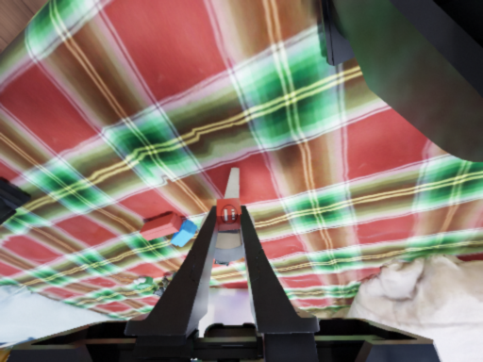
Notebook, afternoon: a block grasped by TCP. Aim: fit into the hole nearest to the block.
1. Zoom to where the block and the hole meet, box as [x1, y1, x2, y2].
[180, 190, 280, 290]
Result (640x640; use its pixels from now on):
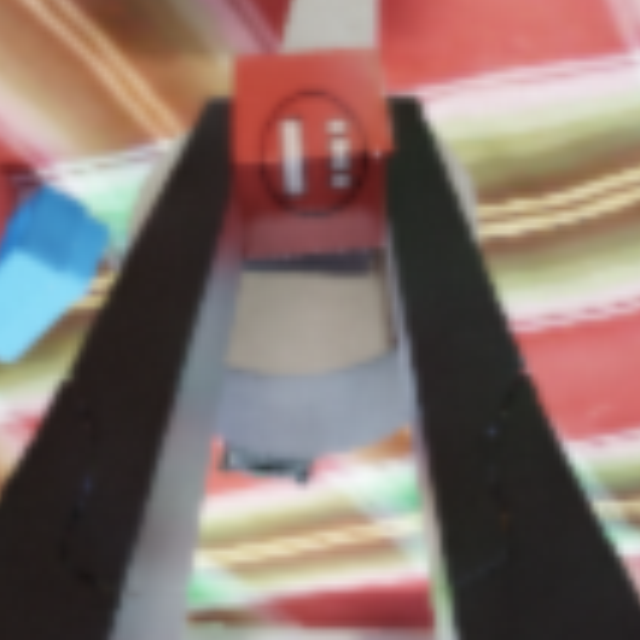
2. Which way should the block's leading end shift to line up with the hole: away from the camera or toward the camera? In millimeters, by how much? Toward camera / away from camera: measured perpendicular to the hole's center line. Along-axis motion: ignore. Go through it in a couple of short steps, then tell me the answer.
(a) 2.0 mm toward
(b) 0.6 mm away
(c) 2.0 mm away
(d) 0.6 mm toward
Leading end at [315, 197], hole at [303, 214]
Gap along the axis ≈ 5.7 mm
Pushed straight in, it lands at [317, 225]
Its miss has a component of 12.7 px toward the camera
Scale that way ≈ 6.42 px/mm
Offset = 12.7 / 6.42 = 2.0 mm
=> c
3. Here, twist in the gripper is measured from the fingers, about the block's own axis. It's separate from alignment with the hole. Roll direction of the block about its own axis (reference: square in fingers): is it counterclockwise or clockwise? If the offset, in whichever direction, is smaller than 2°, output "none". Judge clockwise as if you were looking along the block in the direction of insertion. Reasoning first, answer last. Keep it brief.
Across its leading end, its midline runs from [243, 204] to [386, 191]
Square in the fingers, that would run from [243, 198] to [386, 197]
So it's rolled about 6° counterclockwise
=> counterclockwise
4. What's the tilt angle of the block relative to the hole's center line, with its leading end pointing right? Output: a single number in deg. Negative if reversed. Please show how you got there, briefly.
Leading end at [315, 197]
10 mm back along its center line: [311, 143]
If it were straight, that would be at [310, 144]
The difference has a component of 1.0 px right
At about 8.47 px/mm, that's 1.0 / 8.47 = 0.1 mm
Its tail end leans asin(0.1 / 10) = 1° that way, so its leading end points left
=> -1
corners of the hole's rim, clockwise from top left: [243, 158], [379, 162], [370, 276], [221, 270]
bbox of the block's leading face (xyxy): [242, 139, 393, 261]
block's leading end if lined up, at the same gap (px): [301, 186]
